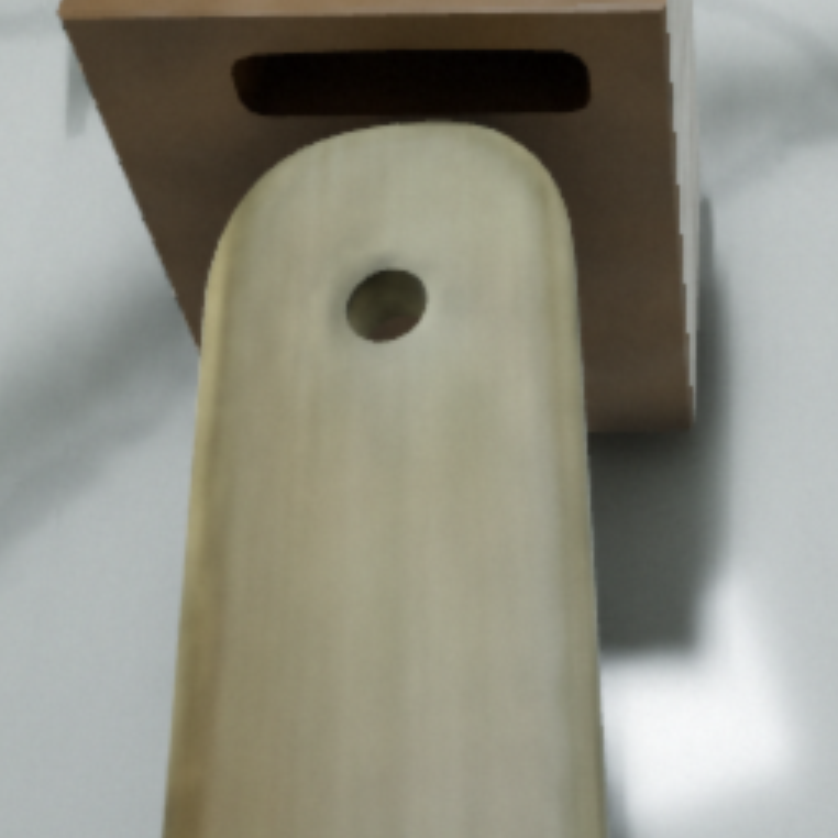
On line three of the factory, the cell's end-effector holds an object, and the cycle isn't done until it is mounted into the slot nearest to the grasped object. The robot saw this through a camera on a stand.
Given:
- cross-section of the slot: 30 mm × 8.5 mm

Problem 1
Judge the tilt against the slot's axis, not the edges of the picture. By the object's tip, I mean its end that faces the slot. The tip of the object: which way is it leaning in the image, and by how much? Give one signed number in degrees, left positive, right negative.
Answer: 8°
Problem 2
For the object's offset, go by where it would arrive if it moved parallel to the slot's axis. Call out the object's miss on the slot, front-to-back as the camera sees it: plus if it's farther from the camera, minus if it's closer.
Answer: +4.0 mm
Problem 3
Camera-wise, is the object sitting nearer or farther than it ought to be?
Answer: farther
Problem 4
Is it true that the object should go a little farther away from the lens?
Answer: No
